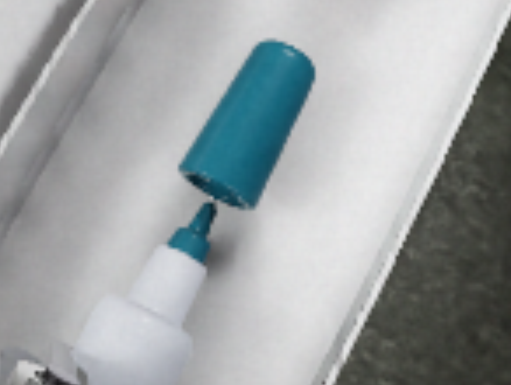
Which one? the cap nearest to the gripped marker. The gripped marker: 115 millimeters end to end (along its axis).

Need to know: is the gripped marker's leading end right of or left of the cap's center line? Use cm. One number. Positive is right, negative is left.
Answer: +0.07
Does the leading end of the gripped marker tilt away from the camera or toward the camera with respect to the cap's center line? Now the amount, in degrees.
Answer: away, 2°
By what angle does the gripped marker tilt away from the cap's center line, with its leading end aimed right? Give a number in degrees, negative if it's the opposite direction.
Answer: 0
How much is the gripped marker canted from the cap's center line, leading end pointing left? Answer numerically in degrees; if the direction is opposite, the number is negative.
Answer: 0
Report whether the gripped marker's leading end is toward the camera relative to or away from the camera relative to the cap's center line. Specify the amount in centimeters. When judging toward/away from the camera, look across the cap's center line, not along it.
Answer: Hard to tell from this view: somewhere between 1.20 cm toward and 0.40 cm away. A closer look or another angle would help.
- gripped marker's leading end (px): (214, 199)
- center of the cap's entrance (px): (214, 191)
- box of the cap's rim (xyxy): [186, 174, 243, 207]
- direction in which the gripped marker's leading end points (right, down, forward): [0.45, -0.84, 0.32]
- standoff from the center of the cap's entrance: 0.12 cm
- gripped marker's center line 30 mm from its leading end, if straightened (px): (135, 345)
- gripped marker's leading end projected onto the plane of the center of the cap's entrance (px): (218, 193)
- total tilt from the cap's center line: 2°
